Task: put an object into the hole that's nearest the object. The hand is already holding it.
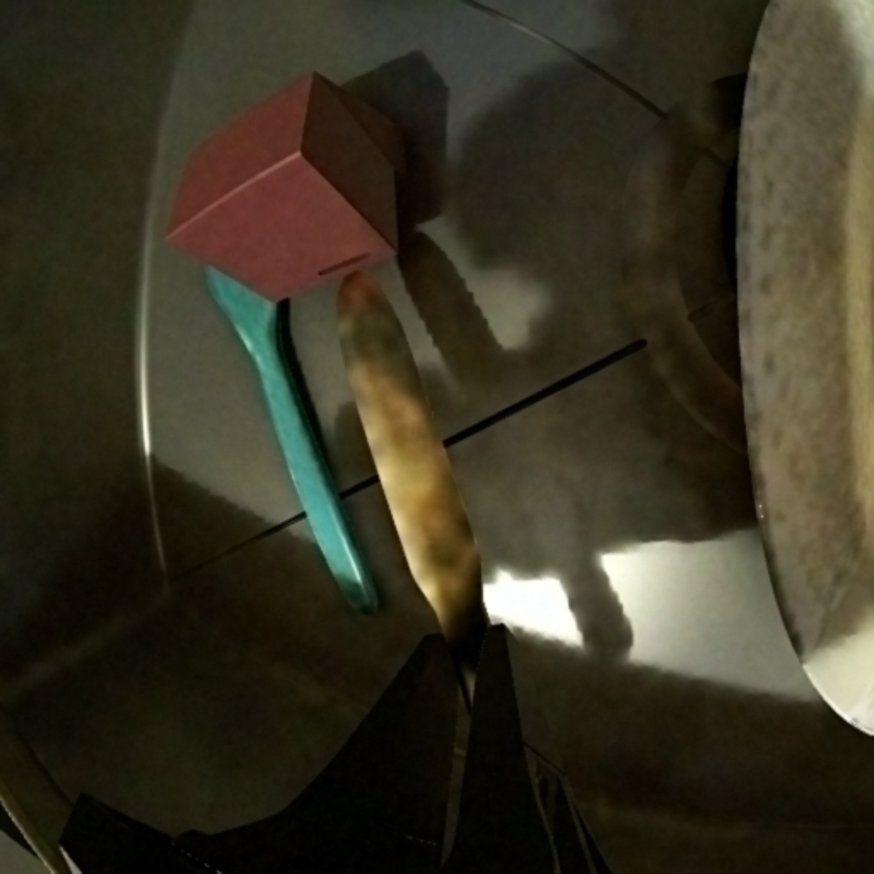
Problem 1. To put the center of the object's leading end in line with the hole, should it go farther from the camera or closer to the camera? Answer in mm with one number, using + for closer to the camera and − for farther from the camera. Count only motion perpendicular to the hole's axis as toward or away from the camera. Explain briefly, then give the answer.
Leading end at (350, 273), hole at (344, 264)
Gap along the axis ≈ 1.1 mm
Pushed straight in, it lands at (350, 270)
Its miss has a component of 5.8 px farther from the camera
Scale that way ≈ 2.22 px/mm
Offset = 5.8 / 2.22 = 2.6 mm
Answer: 2.6
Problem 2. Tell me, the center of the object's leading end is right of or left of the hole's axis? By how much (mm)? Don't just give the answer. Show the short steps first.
Leading end at (350, 273), hole at (344, 264)
Gap along the axis ≈ 1.1 mm
Pushed straight in, it lands at (350, 270)
Its miss has a component of 6.7 px right
Scale that way ≈ 3.89 px/mm
Offset = 6.7 / 3.89 = 1.7 mm
Answer: 1.7 mm right
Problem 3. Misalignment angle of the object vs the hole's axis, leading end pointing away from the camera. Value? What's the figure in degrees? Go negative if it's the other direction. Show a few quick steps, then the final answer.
If it were straight, the object would be seen about 55° from end-on
It's seen about 62° from end-on
Its back end leans 62 - 55 = 7° farther from the camera, so its leading end points closer to the camera
Answer: -7
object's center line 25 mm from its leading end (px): (376, 361)
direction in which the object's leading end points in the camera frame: [-0.31, -0.95, 0.09]
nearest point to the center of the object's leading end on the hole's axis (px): (344, 267)
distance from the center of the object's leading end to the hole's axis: 3.1 mm
